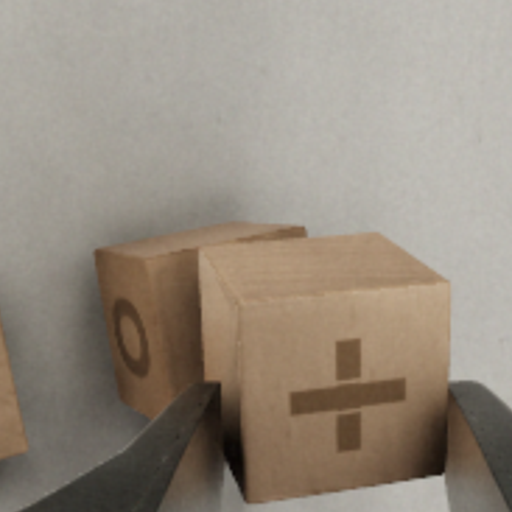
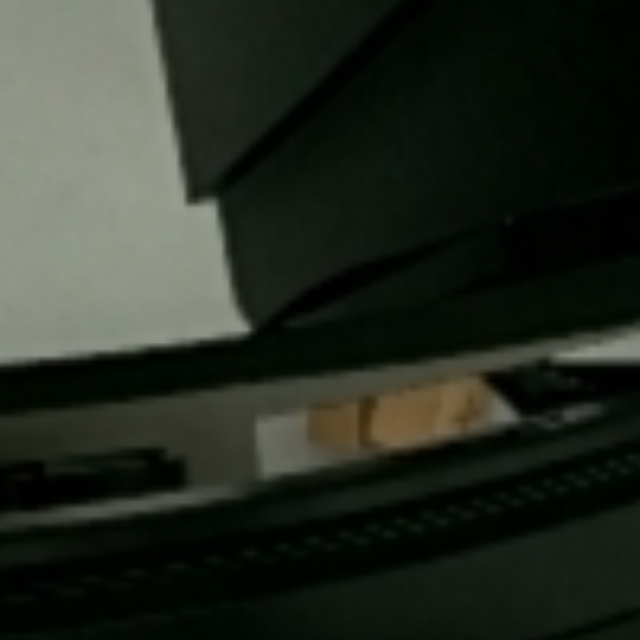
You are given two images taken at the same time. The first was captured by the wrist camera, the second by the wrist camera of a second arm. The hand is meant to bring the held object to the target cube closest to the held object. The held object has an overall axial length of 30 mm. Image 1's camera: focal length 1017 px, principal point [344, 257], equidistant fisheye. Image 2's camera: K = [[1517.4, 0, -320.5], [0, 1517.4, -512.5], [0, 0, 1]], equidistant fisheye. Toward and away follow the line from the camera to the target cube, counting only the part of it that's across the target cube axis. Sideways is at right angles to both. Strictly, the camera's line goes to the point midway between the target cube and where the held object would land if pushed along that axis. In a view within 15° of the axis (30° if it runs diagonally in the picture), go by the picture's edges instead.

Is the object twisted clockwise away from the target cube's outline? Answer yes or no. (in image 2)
Yes
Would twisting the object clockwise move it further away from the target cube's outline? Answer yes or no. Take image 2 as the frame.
Yes
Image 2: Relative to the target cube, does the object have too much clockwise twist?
Yes.
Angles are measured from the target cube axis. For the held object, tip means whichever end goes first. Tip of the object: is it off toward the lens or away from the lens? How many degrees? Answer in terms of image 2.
Toward the lens, 13°
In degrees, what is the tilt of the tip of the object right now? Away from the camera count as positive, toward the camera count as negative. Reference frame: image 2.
-13°
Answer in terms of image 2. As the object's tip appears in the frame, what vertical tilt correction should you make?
Tip tilted down
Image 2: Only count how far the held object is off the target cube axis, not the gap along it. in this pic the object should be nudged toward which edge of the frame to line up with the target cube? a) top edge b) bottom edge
b
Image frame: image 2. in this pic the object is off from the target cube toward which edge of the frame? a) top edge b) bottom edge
a
